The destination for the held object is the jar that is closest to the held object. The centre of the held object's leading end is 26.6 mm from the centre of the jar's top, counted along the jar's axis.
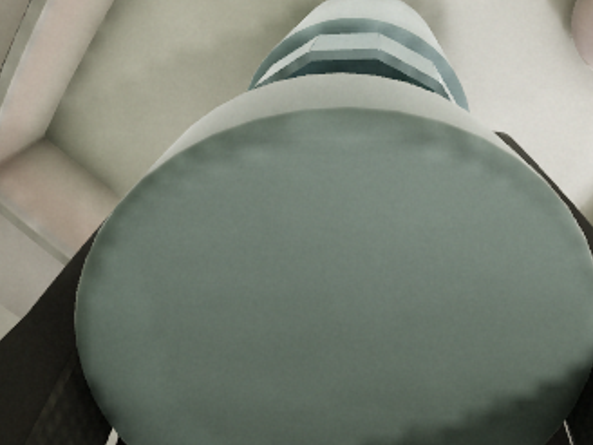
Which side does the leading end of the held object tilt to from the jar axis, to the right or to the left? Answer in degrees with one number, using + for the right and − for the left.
-6
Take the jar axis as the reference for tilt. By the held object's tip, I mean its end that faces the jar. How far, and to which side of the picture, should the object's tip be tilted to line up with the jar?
6° to the right
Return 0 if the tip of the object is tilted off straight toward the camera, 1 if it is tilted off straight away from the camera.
1
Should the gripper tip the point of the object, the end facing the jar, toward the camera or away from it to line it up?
Toward the camera
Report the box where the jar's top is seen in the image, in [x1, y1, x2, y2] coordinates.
[231, 48, 472, 268]
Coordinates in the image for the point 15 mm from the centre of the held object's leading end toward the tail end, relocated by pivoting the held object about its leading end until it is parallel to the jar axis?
(317, 400)
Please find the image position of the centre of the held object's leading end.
(337, 283)
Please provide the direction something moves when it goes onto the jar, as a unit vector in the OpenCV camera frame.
[0.19, -0.49, 0.85]
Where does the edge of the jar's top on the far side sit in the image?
(335, 268)
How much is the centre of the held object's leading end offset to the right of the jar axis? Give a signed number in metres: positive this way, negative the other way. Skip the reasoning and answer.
0.0005
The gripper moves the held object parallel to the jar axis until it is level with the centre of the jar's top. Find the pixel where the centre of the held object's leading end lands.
(353, 170)
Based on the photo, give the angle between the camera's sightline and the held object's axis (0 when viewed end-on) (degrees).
33°
